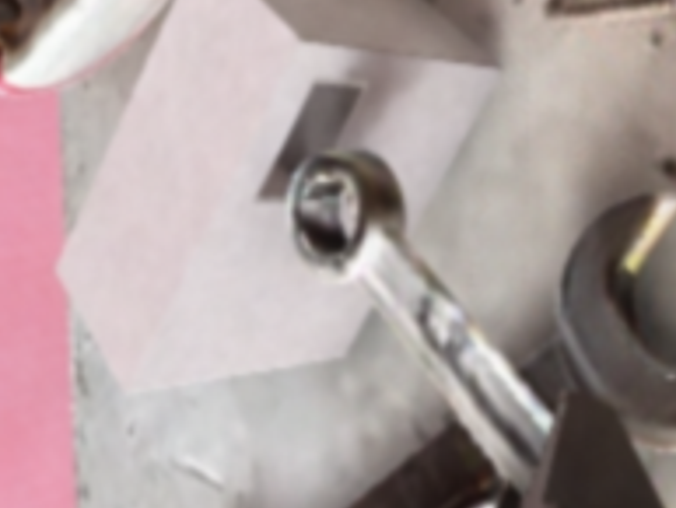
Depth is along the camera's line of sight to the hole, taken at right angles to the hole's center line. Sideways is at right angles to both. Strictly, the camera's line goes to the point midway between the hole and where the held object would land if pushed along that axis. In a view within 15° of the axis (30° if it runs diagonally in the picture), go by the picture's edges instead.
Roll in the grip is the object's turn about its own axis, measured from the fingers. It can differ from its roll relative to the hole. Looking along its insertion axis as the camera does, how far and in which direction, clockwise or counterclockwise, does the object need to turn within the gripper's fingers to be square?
It needs to turn 6° clockwise in the fingers.

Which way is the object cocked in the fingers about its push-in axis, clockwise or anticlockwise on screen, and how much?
anticlockwise, 6°

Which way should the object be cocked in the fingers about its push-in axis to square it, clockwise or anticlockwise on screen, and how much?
clockwise, 6°

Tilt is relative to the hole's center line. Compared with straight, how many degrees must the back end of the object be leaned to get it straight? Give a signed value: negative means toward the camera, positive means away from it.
-2°

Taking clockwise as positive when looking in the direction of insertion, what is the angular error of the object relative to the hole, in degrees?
-6°

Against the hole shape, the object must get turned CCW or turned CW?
CW

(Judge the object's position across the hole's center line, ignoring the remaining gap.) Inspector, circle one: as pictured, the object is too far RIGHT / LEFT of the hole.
Left

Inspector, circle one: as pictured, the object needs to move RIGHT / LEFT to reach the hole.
Right
